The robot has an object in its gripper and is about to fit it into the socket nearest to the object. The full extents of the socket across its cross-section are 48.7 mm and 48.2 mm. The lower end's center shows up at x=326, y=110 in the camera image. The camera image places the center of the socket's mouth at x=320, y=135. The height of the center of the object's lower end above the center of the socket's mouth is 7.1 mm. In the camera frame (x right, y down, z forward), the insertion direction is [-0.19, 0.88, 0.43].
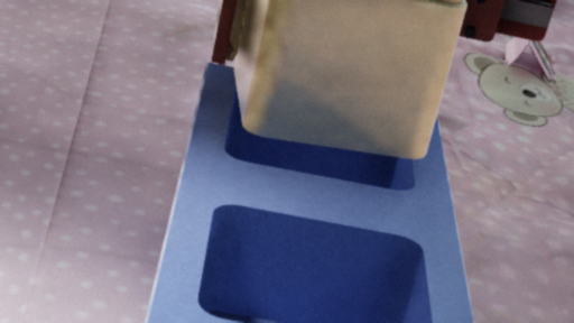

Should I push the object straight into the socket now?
Not yet. Turn the object 7° clockwise, as seen from its tail end. Then slide it straight in.
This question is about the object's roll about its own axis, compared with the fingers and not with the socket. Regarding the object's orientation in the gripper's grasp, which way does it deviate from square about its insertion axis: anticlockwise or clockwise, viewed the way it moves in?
Anticlockwise
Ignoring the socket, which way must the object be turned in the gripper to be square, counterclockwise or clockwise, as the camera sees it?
It must be turned clockwise in the gripper.
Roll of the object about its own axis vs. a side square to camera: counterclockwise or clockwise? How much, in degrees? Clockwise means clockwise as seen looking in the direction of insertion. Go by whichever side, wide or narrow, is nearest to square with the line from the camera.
counterclockwise, 12°
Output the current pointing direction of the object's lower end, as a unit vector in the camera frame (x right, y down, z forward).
[-0.20, 0.89, 0.41]
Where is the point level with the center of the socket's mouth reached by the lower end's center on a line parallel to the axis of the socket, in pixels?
x=320, y=135
